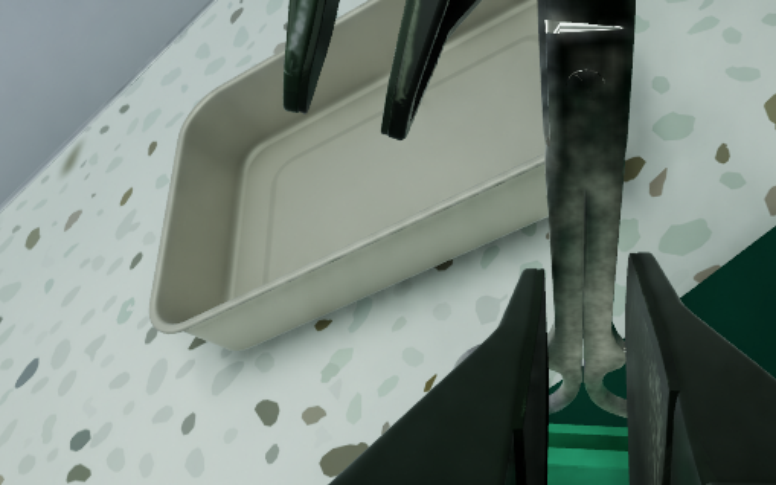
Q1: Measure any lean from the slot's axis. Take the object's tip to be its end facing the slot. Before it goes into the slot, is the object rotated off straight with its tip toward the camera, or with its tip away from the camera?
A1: It's rotated with its tip away from the camera.

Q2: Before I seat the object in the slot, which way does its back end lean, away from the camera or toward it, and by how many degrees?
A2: Toward the camera, by 11 degrees.

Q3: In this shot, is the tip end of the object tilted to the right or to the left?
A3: It's tilted to the right.

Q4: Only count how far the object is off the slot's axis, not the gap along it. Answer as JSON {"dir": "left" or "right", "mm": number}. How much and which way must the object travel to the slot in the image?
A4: {"dir": "right", "mm": 2.4}

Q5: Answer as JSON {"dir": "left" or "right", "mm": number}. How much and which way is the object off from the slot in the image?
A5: {"dir": "left", "mm": 2.4}

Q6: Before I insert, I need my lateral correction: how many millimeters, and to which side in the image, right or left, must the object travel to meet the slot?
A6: 2.4 mm, right

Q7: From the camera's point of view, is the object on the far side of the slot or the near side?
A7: The near side
